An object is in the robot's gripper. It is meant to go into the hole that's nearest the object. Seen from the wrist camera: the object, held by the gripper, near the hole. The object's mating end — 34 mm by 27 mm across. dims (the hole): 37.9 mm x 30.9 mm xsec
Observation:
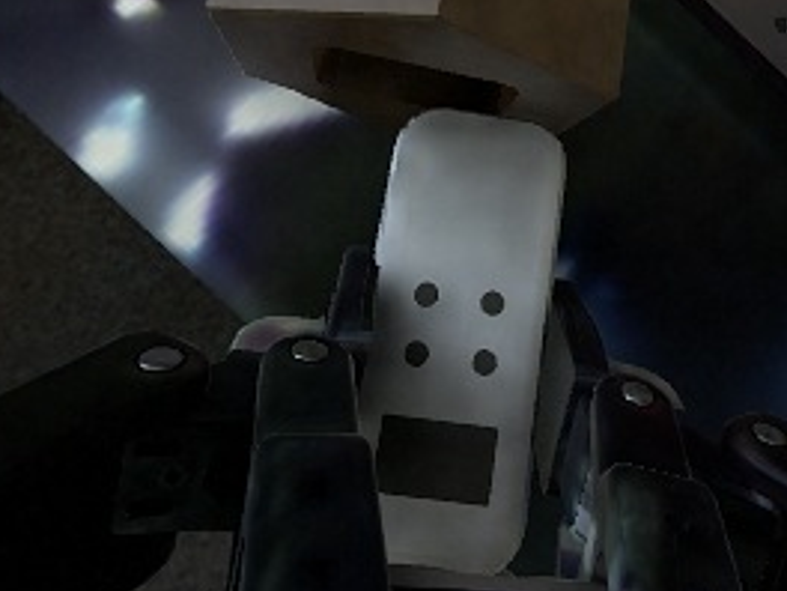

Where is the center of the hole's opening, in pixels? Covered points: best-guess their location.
(413, 86)
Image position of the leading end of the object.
(485, 125)
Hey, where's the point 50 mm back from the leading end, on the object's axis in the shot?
(448, 376)
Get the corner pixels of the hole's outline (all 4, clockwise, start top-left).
(308, 41), (525, 88), (492, 121), (317, 85)
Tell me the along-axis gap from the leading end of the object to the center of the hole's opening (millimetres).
2.0 mm
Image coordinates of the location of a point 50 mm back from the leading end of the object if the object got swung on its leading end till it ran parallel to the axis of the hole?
(442, 374)
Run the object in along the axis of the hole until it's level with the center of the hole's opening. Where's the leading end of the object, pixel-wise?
(487, 116)
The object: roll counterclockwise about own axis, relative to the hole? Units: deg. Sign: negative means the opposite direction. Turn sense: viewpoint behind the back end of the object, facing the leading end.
9
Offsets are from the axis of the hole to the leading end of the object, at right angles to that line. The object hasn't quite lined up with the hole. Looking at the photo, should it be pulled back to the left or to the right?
It should be pulled back to the left.
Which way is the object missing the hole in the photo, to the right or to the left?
It's missing it to the right.
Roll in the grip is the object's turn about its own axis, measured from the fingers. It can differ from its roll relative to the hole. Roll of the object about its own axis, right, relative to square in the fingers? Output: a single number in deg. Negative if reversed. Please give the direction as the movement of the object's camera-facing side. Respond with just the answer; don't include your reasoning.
-7
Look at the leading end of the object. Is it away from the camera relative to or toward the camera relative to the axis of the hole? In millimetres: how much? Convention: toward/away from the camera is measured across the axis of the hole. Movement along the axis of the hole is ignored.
Can't tell exactly from this view: somewhere between 7.0 mm away and 17.0 mm away. A closer look or another angle would help.
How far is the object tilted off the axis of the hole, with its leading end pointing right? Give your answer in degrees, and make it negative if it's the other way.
-1
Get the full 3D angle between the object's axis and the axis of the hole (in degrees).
2 degrees
